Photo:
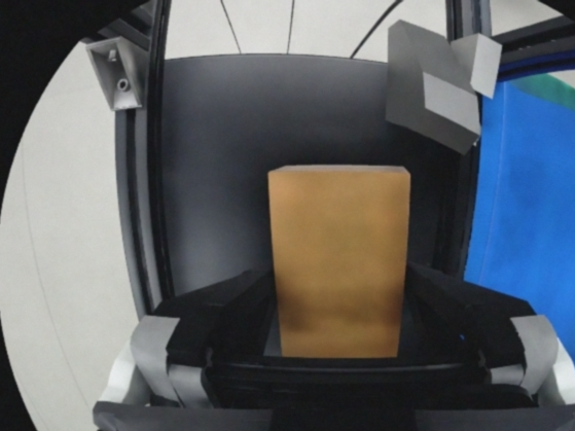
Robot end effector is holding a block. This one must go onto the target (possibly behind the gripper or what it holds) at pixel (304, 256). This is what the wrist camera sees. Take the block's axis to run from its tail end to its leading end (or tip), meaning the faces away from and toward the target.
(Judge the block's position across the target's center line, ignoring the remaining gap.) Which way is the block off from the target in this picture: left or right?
right
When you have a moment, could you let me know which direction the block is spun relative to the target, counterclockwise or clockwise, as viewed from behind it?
Counterclockwise
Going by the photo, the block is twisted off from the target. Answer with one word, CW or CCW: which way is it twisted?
CCW
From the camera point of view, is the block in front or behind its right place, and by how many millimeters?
Behind, 6 mm
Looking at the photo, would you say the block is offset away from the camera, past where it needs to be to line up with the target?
Yes
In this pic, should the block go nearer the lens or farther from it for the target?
Nearer
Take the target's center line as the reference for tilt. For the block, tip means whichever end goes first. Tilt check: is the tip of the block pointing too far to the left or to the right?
right
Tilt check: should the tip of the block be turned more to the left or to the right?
left
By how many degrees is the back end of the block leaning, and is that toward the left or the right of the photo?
8.5°, toward the left.
